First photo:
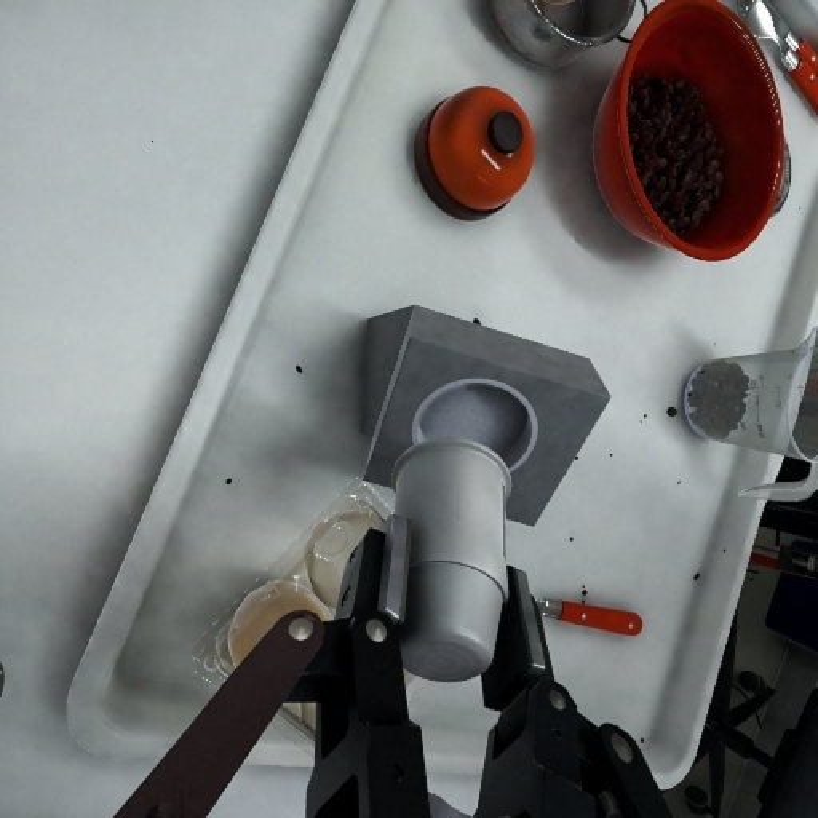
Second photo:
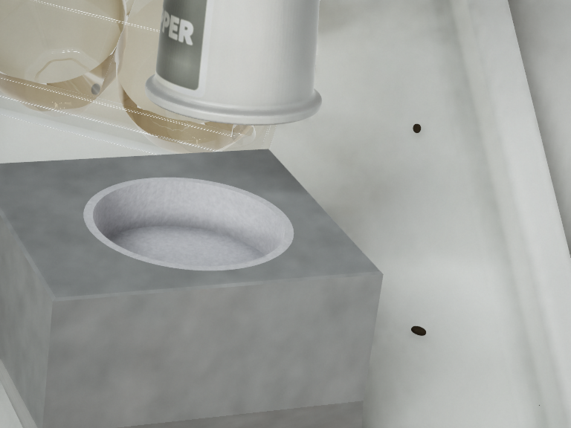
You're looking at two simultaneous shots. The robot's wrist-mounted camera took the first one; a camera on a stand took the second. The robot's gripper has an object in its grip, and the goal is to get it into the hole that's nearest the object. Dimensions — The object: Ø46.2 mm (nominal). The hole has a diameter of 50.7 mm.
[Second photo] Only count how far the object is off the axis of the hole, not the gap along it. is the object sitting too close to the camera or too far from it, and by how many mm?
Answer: too far from the camera, 7.4 mm
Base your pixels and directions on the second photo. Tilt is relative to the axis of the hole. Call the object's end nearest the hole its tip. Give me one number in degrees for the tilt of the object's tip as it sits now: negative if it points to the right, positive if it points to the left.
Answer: -1.5°
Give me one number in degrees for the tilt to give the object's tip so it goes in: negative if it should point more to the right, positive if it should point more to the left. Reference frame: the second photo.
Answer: +1.5°
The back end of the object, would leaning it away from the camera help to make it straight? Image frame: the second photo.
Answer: No
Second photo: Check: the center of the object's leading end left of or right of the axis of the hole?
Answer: Right
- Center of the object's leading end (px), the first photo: (450, 480)
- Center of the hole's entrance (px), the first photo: (474, 433)
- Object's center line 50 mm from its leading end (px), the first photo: (444, 595)
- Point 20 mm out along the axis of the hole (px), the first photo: (476, 460)
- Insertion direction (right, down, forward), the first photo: [0.06, -0.52, 0.85]
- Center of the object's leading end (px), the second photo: (232, 100)
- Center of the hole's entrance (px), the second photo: (189, 221)
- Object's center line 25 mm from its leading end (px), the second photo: (241, 6)
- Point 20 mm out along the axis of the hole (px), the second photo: (196, 152)
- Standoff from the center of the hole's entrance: 32.7 mm
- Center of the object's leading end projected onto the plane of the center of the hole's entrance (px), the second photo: (219, 213)
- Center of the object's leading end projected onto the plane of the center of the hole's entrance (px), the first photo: (450, 434)
